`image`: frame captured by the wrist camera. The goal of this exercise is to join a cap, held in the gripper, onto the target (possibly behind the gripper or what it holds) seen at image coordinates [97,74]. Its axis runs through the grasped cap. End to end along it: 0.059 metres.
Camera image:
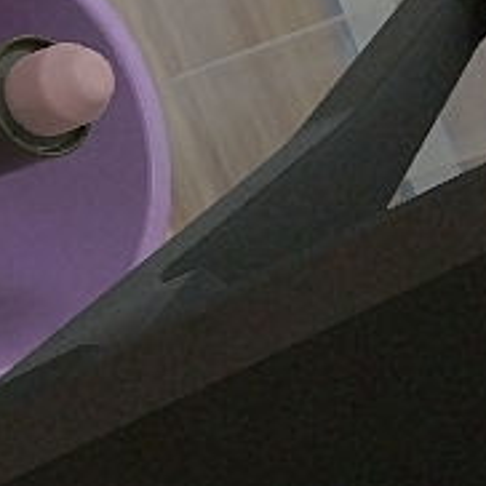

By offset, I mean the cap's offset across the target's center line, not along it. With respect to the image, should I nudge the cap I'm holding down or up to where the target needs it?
up
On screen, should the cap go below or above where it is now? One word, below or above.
above
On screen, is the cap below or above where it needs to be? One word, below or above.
below
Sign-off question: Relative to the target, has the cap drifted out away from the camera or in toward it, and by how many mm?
Out away from the camera, 1.3 mm
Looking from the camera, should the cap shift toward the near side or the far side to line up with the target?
Near side
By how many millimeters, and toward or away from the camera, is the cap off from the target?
1.3 mm away from the camera.
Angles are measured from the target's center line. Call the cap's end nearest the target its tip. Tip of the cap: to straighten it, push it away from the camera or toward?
Away
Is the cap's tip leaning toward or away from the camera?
It's leaning toward the camera.
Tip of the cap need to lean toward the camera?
No
